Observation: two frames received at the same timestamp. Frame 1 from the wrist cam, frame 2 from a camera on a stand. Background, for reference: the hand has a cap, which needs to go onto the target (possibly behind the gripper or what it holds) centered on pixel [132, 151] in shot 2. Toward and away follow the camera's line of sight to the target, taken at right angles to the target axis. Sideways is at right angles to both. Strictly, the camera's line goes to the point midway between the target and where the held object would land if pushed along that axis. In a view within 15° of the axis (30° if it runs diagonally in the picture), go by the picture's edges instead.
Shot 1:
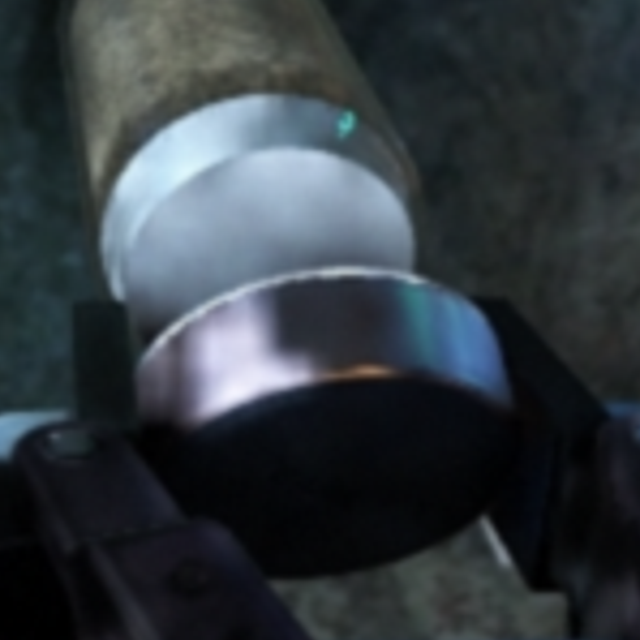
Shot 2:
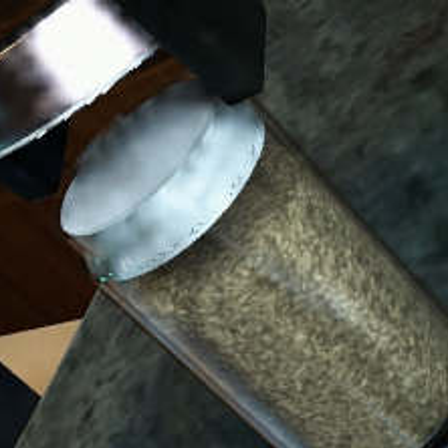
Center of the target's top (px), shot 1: (271, 282)
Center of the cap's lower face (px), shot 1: (310, 388)
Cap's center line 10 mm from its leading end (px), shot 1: (325, 458)
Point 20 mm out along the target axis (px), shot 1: (304, 384)
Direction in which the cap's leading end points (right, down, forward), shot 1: [-0.07, -0.76, 0.65]
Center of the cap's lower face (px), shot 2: (88, 85)
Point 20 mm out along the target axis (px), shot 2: (53, 69)
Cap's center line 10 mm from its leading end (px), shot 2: (54, 38)
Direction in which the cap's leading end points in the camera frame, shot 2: [0.57, 0.76, 0.30]
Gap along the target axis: 11.3 mm
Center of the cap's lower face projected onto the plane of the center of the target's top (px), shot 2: (130, 129)
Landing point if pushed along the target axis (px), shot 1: (291, 332)
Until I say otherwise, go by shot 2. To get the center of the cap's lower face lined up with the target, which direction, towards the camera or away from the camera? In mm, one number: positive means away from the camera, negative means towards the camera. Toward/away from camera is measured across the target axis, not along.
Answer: -8.3
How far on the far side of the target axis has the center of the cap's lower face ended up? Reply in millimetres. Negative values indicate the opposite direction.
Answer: 8.3
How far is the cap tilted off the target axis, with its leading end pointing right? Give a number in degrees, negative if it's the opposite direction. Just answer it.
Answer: -8
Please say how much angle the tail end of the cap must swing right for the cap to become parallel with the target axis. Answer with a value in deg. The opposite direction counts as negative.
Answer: -8
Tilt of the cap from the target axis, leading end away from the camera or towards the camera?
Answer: Towards
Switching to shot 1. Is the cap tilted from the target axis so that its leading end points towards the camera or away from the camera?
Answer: Towards
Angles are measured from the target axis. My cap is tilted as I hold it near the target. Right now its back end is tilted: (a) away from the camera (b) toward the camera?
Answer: a
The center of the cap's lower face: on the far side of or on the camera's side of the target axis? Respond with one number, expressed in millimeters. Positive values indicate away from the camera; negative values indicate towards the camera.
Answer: 8.7
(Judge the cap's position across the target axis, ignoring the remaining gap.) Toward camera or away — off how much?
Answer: 8.7 mm away from the camera.
